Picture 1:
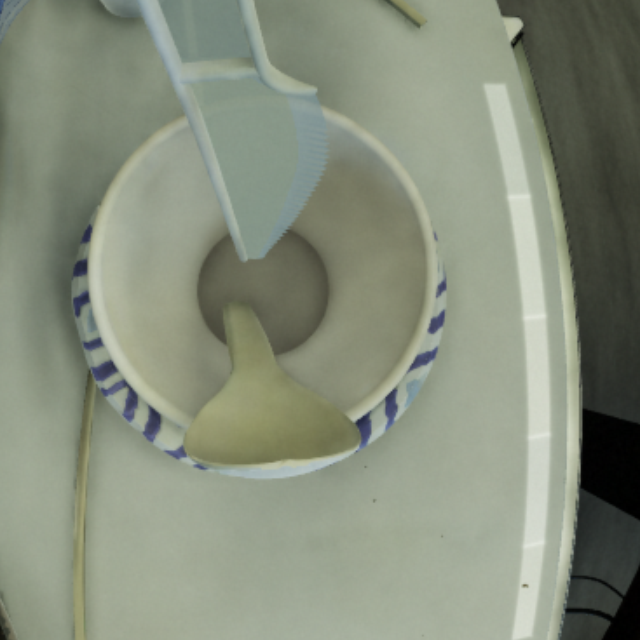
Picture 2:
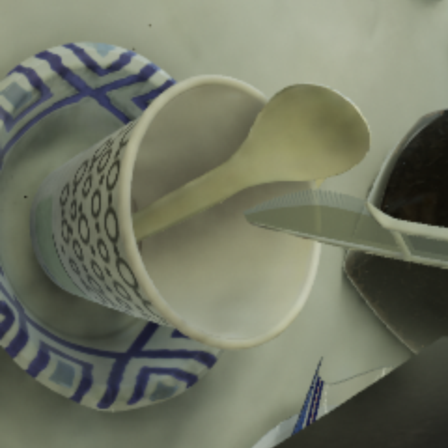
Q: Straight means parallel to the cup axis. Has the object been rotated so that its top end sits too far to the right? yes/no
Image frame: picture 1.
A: no
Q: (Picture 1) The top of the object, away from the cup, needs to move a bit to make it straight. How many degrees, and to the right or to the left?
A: 5° to the right
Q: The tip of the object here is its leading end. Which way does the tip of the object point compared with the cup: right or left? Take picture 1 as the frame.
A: Right
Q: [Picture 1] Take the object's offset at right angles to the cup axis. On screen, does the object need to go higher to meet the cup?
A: No
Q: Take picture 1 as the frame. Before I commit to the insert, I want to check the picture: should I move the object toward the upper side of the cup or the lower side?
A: Move it toward the lower side in the picture.
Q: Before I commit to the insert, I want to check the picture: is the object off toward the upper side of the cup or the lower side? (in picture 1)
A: It's off toward the upper side in the picture.
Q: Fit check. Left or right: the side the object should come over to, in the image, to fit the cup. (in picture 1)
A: Right
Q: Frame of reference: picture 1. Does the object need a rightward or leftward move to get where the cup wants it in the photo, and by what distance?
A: Rightward, 1.7 mm
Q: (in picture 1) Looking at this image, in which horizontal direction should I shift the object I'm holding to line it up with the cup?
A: To the right.
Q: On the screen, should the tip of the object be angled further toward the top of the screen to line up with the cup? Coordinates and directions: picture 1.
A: Yes
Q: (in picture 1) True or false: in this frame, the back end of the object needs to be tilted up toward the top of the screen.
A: False
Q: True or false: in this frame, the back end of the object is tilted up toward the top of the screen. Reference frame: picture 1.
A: True
